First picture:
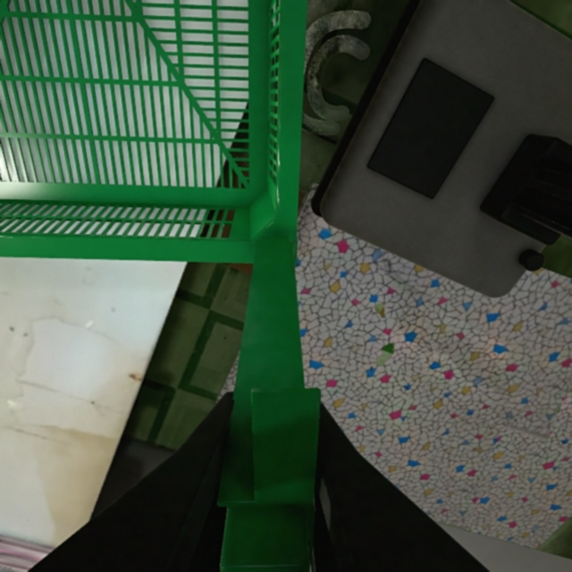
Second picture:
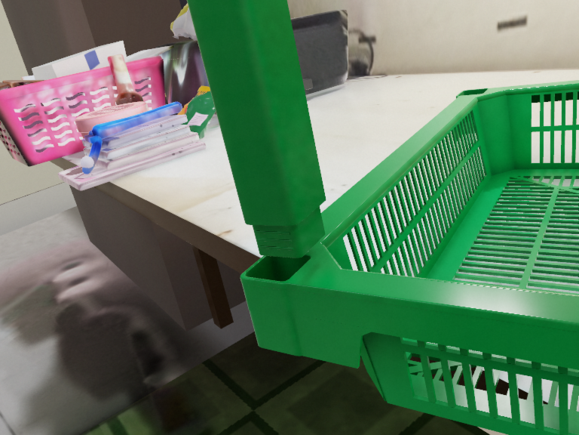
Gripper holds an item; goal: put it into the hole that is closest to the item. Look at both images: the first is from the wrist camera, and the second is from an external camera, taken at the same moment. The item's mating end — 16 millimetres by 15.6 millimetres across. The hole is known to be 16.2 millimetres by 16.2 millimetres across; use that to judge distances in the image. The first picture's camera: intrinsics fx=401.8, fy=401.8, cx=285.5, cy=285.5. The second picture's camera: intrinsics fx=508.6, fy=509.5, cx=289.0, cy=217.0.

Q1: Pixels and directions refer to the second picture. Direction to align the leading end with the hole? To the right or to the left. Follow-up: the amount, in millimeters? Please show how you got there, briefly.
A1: Leading end at [291, 245], hole at [278, 266]
Gap along the axis ≈ 6.1 mm
Pushed straight in, it lands at [295, 262]
Its miss has a component of 17.9 px to the right
Scale that way ≈ 3.19 px/mm
Offset = 17.9 / 3.19 = 5.6 mm
Answer: Left, 5.6 mm
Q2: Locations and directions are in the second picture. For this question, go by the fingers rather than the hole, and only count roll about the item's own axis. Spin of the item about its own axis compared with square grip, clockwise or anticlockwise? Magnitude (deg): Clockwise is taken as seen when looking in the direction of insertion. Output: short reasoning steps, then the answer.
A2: Across its leading end, its midline runs from [271, 244] to [313, 246]
Square in the fingers, that would run from [271, 243] to [313, 246]
So it's rolled about 0°
Answer: 0°
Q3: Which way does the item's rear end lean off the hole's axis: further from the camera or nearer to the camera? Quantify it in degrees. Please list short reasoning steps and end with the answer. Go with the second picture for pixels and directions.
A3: If it were straight, the item would be seen about 66° from end-on
It's seen about 66° from end-on
Its rear end leans 66 - 66 = 0°
Answer: 0°
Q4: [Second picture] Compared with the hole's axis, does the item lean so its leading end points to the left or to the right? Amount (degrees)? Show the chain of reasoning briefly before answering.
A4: Leading end at [291, 245]
50 mm back along its center line: [254, 82]
If it were straight, that would be at [257, 81]
The difference has a component of 2.8 px to the left
At about 3.65 px/mm, that's 2.8 / 3.65 = 0.8 mm
Its rear end leans asin(0.8 / 50) = 1° that way, so its leading end points to the right
Answer: Right, 1°
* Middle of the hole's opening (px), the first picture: [280, 253]
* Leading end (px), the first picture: [275, 249]
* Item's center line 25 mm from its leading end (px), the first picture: [274, 266]
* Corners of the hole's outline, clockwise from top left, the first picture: [267, 239], [295, 240], [294, 266], [266, 265]
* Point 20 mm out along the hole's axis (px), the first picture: [280, 266]
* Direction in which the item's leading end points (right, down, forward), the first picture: [-0.01, -0.44, 0.90]
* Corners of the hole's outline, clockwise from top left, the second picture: [242, 276], [271, 252], [312, 256], [285, 282]
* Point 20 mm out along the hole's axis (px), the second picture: [264, 207]
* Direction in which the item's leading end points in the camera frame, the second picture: [0.21, 0.91, 0.35]
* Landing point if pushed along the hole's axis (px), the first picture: [275, 245]
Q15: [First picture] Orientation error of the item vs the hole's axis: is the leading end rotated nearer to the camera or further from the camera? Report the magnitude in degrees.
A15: Nearer, 1°
